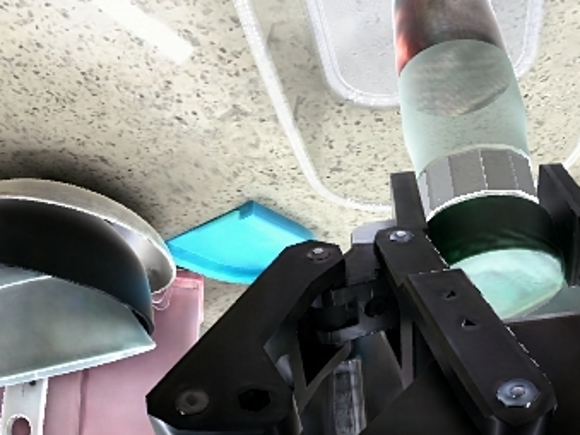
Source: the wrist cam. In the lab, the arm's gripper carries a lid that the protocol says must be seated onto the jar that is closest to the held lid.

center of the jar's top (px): (482, 219)
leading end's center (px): (485, 240)
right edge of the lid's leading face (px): (555, 225)
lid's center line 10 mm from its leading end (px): (490, 269)
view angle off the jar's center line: 65°
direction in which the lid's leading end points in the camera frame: [-0.04, -0.67, 0.74]
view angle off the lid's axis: 54°
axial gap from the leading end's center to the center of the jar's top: 8.5 mm
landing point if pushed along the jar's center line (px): (480, 215)
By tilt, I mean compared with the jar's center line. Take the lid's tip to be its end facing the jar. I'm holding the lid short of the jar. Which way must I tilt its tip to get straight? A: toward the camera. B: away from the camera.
A
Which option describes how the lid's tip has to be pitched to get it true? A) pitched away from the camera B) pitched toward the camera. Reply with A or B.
B
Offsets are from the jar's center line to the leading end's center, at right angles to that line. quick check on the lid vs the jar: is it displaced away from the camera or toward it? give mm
toward the camera, 3.0 mm
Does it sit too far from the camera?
No.
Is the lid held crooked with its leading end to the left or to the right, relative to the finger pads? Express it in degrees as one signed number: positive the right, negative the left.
0
